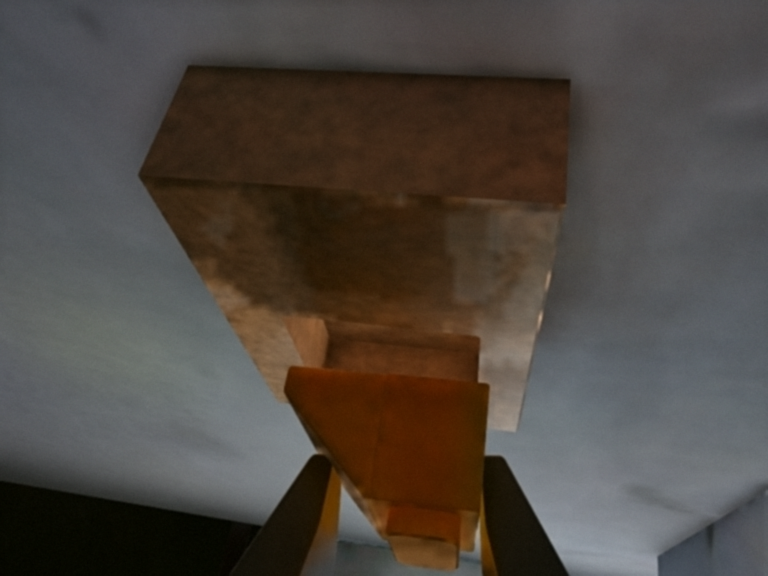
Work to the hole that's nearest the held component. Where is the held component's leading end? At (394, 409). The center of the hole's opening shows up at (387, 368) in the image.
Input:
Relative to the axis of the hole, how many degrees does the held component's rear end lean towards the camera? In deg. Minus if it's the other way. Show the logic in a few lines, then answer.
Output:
Leading end at (394, 409)
20 mm back along its center line: (377, 527)
If it were straight, that would be at (374, 526)
The difference has a component of 0.0 px towards the camera
At about 1.22 px/mm, that's 0.0 / 1.22 = 0.0 mm
Its rear end leans asin(0.0 / 20) = 0° that way
Answer: 0
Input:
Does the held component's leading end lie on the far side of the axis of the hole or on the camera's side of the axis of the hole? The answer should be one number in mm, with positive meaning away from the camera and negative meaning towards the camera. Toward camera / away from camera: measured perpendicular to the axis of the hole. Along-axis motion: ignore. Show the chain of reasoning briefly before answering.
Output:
Leading end at (394, 409), hole at (387, 368)
Gap along the axis ≈ 12.4 mm
Pushed straight in, it lands at (405, 347)
Its miss has a component of 23.9 px towards the camera
Scale that way ≈ 2.16 px/mm
Offset = 23.9 / 2.16 = 11.1 mm
Answer: -11.1
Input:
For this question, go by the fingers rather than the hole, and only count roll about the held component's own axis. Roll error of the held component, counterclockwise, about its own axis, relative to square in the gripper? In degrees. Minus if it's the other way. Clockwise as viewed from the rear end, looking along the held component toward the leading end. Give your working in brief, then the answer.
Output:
Across its leading end, its midline runs from (306, 400) to (485, 419)
Square in the fingers, that would run from (306, 400) to (485, 419)
So it's rolled about 0°
Answer: 0
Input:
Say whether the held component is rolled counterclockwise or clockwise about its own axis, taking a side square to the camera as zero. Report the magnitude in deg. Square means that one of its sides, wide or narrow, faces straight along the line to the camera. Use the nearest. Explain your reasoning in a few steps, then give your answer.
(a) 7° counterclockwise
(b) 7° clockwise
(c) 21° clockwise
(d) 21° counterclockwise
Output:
Across its leading end, its midline runs from (306, 400) to (485, 419)
Square to the camera, that would run from (305, 396) to (484, 423)
So it's rolled about 7° counterclockwise
Answer: a
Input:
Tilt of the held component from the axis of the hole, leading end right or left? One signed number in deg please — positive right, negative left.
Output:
-1
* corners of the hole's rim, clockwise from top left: (280, 315), (480, 335), (476, 412), (317, 392)
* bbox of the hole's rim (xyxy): [280, 315, 480, 412]
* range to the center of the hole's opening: 13.4 cm
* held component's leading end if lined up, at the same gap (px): (376, 427)
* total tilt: 1°
